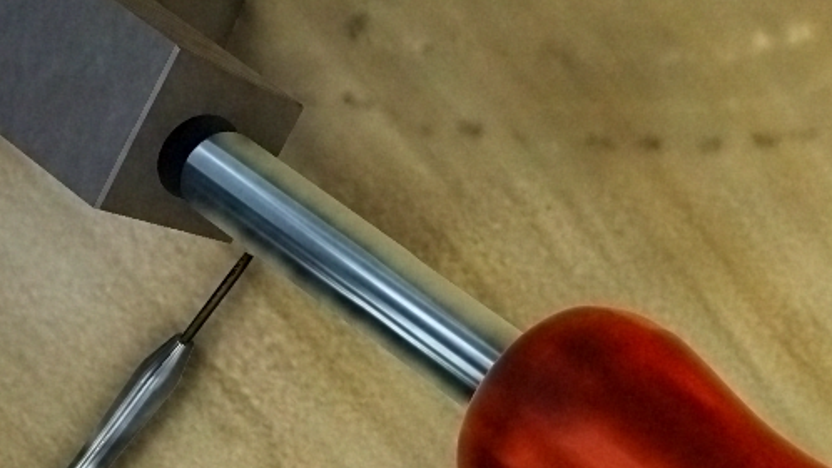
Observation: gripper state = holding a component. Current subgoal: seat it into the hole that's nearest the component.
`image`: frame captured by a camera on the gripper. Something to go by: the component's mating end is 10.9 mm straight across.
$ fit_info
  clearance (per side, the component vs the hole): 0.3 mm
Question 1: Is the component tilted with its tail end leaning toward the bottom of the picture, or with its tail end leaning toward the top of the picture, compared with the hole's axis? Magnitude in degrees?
1° up
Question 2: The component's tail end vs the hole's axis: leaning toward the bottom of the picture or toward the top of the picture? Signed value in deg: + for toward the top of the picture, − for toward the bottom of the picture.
1
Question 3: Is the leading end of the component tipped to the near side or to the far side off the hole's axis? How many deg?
1° to the far side
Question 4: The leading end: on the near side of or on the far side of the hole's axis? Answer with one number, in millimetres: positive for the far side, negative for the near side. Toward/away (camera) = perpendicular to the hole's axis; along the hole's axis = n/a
-2
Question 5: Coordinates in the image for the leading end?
(218, 171)
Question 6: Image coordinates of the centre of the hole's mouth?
(200, 157)
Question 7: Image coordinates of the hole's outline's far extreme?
(229, 179)
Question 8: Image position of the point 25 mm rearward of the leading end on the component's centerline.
(367, 279)
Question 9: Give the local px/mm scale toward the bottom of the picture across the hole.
8.1
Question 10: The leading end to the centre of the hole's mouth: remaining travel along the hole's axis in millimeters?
5 mm
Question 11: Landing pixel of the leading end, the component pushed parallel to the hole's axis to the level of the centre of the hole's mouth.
(189, 149)
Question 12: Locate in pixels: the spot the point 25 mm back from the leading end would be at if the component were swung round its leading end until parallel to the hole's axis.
(367, 282)
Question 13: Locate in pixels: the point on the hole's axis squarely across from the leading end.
(229, 179)
